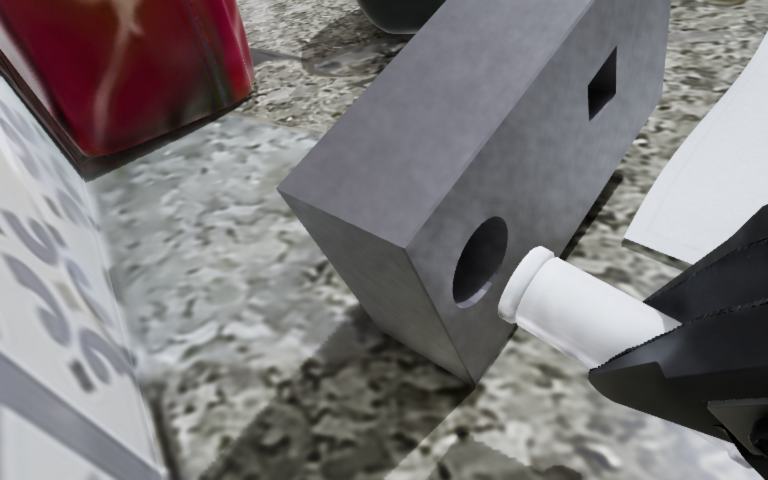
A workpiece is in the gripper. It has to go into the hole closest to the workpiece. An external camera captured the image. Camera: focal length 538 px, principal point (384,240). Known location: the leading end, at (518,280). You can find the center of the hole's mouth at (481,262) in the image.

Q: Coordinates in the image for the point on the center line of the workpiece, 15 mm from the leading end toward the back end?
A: (580,316)
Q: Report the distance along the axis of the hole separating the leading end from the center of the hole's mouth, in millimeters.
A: 9.8 mm
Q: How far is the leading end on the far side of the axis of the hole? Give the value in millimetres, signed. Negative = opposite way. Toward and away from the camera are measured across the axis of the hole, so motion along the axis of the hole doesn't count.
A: 0.3
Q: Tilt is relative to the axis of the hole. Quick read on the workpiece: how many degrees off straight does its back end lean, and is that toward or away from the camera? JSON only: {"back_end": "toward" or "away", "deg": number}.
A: {"back_end": "away", "deg": 8}
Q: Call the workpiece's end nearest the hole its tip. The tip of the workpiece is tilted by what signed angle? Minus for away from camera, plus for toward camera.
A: +8°
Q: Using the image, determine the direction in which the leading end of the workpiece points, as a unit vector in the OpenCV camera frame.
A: [-0.77, -0.47, 0.44]
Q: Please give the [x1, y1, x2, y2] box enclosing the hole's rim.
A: [452, 216, 507, 307]
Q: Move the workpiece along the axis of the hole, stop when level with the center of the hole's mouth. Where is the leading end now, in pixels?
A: (481,264)
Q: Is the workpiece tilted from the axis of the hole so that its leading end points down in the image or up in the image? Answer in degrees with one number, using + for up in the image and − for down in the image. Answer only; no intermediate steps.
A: 6
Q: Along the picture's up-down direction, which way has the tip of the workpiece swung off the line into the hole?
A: Upward
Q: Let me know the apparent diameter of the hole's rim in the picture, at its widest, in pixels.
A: 98 px
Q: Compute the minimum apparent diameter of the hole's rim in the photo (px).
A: 41 px
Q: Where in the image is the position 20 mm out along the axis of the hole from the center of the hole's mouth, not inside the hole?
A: (561,298)
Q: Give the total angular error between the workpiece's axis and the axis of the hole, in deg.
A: 10°
